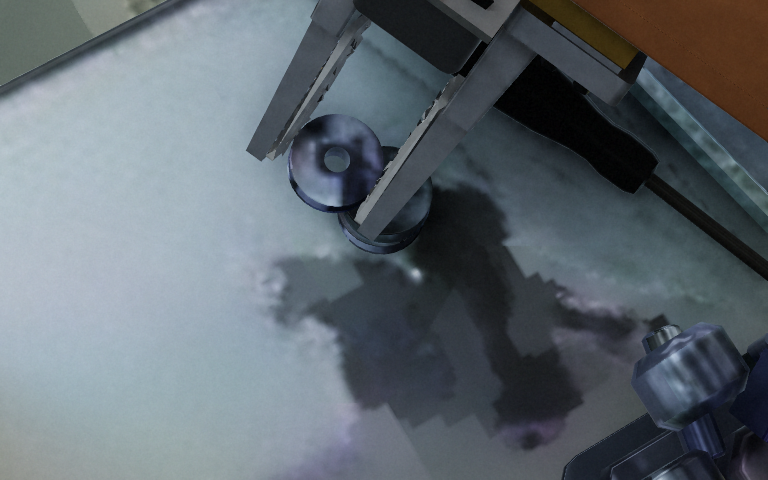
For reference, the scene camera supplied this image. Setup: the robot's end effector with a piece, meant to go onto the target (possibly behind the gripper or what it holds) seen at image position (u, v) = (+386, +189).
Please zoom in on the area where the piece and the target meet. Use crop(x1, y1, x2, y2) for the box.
crop(170, 30, 500, 360)
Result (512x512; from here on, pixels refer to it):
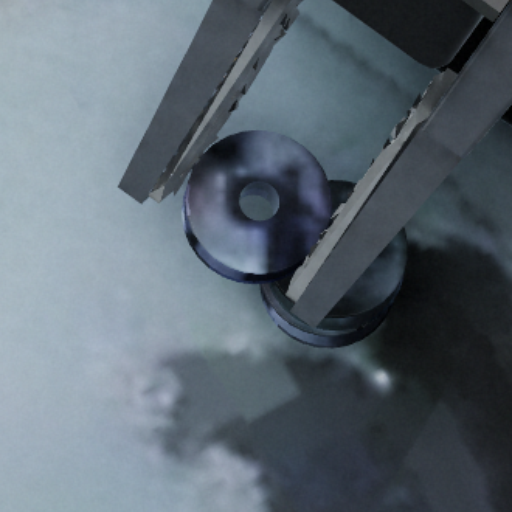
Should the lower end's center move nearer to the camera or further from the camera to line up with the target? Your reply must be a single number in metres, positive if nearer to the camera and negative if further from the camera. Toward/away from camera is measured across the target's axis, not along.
+0.0043
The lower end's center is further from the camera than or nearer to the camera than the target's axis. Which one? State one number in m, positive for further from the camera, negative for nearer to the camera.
+0.0043
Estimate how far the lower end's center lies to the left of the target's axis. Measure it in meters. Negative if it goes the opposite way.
+0.0129
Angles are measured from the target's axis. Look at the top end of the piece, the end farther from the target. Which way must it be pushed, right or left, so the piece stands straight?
Left
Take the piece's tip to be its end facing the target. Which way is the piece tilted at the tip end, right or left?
Left
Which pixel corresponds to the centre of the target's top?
[336, 248]
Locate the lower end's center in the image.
[253, 214]
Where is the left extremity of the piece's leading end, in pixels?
[181, 209]
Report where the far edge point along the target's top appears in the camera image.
[338, 179]
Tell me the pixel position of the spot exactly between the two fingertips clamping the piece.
[238, 230]
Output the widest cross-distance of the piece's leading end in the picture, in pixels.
144 px
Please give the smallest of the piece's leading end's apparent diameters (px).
139 px
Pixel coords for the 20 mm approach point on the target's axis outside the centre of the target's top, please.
[340, 211]
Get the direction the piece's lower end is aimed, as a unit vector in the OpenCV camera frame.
[-0.13, 0.17, 0.98]
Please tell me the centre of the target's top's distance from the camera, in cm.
36.5 cm
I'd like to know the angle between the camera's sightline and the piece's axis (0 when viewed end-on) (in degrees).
13.4°
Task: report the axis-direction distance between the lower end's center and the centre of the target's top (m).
0.0023 m
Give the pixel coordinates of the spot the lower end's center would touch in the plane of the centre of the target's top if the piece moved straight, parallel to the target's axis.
[253, 218]
